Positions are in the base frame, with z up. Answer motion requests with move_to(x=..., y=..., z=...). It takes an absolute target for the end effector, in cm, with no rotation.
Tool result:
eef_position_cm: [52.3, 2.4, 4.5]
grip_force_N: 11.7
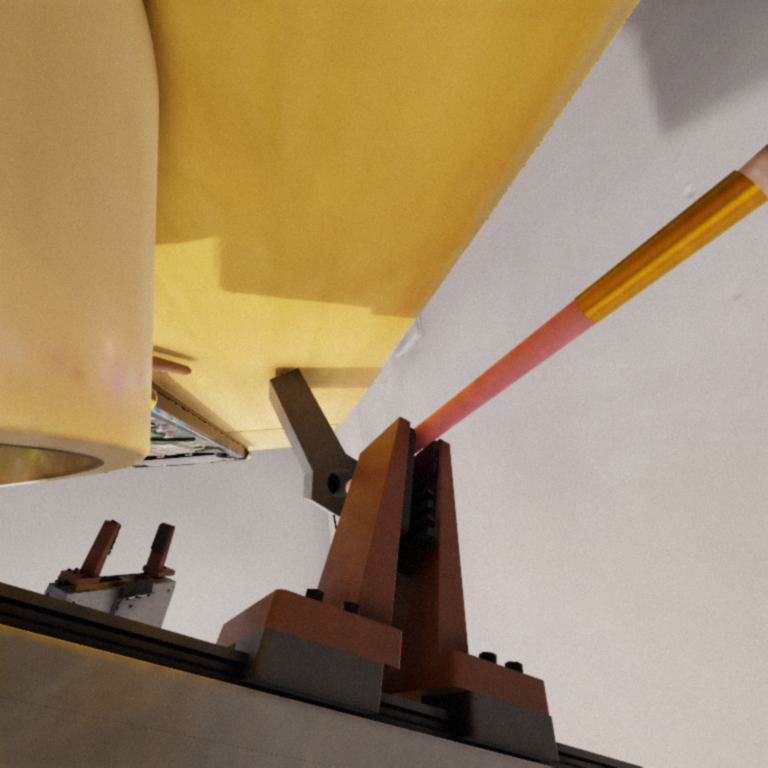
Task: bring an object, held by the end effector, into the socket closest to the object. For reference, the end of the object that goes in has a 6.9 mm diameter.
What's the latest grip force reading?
11.7 N
